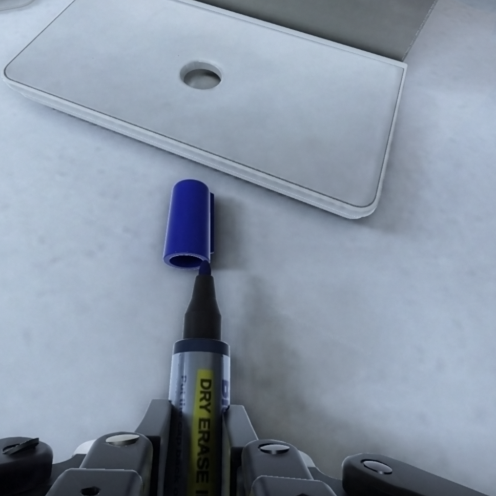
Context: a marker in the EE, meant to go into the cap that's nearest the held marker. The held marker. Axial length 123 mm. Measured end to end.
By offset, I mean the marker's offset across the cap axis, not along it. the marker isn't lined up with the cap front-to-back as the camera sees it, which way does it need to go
back, away from the camera

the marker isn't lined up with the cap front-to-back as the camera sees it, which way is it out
forward, toward the camera

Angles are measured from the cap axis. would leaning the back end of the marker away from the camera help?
yes

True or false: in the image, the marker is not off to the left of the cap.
True
